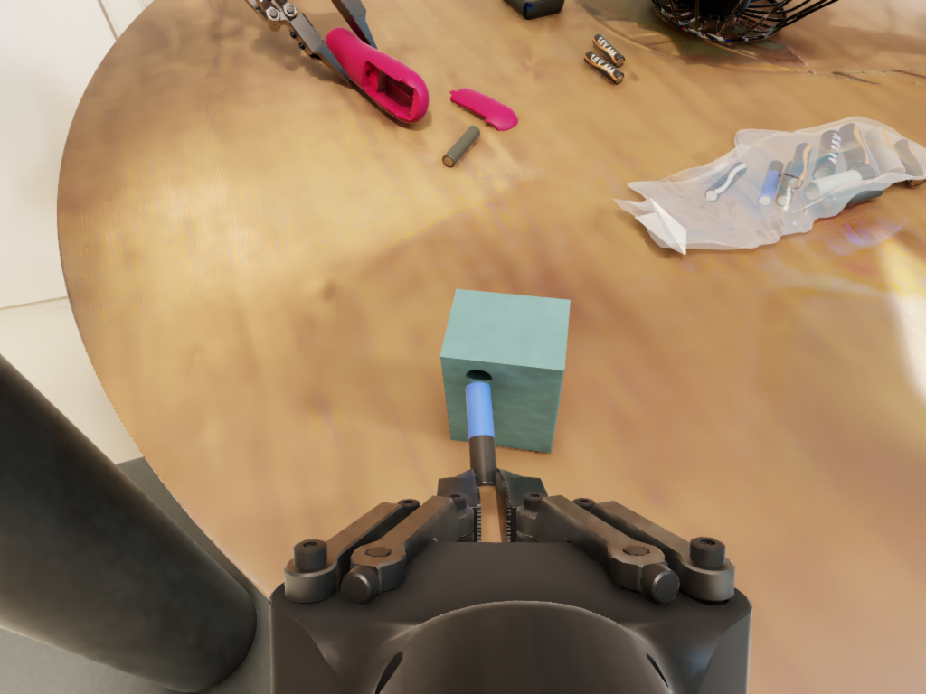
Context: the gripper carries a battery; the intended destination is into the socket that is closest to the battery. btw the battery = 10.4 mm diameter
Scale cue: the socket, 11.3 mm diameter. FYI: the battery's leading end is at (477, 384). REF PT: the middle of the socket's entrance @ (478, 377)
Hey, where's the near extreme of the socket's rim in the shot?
(480, 370)
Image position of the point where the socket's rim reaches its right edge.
(492, 380)
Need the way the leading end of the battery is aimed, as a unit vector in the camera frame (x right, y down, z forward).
[-0.05, -0.87, 0.49]
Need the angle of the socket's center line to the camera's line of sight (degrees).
56 degrees
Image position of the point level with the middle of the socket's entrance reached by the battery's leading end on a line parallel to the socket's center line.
(478, 377)
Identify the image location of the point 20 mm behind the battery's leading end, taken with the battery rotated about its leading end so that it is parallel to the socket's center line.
(469, 425)
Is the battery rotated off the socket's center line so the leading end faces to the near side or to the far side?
near side
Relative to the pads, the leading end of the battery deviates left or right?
left
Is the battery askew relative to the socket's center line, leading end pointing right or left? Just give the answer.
left
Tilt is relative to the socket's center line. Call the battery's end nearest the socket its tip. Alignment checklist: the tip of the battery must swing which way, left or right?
right
